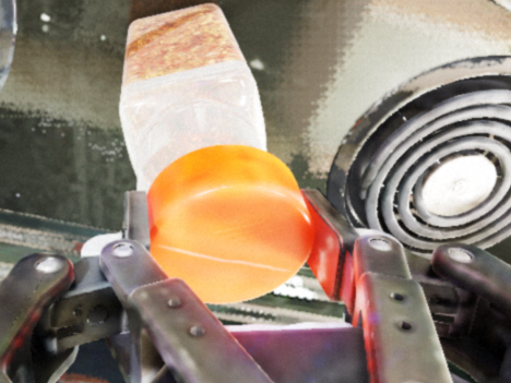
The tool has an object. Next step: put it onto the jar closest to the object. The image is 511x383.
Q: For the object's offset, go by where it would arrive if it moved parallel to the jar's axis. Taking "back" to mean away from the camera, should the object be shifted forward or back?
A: forward

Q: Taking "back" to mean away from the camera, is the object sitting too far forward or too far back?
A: too far back

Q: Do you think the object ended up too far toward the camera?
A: No

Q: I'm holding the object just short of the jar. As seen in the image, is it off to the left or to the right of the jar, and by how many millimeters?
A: To the right, 5 mm

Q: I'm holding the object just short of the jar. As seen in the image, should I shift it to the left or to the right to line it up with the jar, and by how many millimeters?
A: To the left, 5 mm

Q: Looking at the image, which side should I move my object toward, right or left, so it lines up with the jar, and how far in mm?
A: Left, 5 mm

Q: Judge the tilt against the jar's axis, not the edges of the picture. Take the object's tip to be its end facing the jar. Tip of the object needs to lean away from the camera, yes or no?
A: Yes

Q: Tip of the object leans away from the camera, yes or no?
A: No

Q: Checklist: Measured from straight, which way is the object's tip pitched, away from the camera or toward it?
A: The tip is pitched 4° toward the camera.
